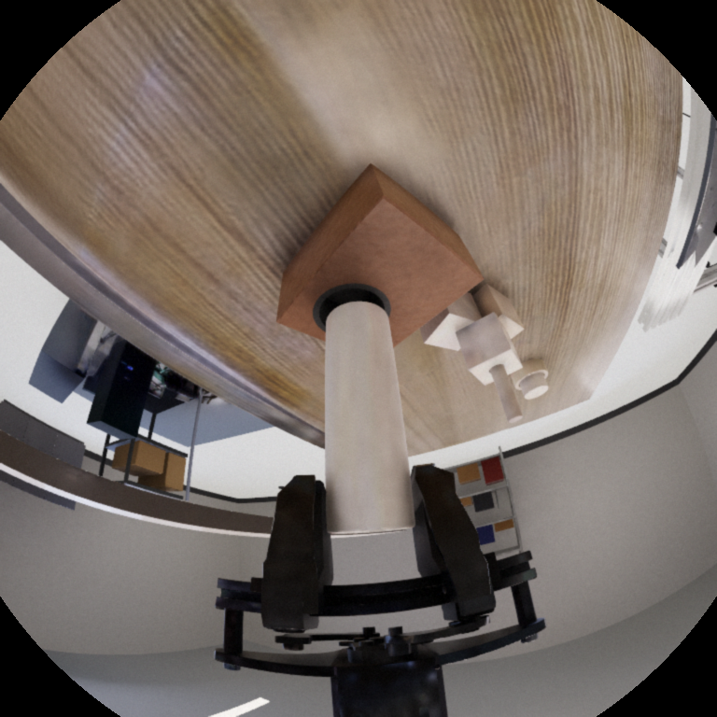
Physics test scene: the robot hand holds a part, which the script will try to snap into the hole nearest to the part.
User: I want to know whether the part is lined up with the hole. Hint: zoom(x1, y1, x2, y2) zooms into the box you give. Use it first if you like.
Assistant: zoom(240, 200, 630, 590)
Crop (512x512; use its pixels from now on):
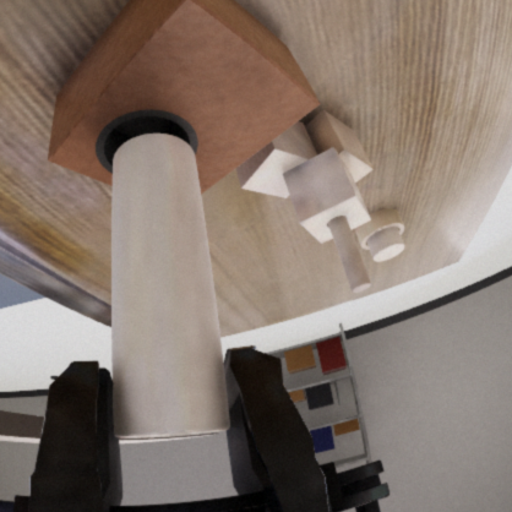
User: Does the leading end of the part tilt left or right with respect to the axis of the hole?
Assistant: Right
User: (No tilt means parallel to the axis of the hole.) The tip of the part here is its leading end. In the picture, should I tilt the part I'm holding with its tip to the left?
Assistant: Yes
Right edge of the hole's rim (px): [189, 144]
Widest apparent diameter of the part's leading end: 82 px
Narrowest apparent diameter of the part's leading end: 55 px
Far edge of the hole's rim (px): [150, 176]
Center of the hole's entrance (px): [147, 148]
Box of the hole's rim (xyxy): [103, 116, 189, 176]
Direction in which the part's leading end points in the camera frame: [-0.06, -0.82, 0.57]
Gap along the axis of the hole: 7.7 mm
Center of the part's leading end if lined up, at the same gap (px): [148, 164]
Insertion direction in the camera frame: [-0.08, -0.82, 0.57]
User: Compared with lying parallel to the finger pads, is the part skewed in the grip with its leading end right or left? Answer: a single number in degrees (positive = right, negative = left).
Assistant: +1
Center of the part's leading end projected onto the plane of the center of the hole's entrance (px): [152, 147]
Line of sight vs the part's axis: 48°
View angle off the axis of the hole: 46°
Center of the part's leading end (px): [154, 162]
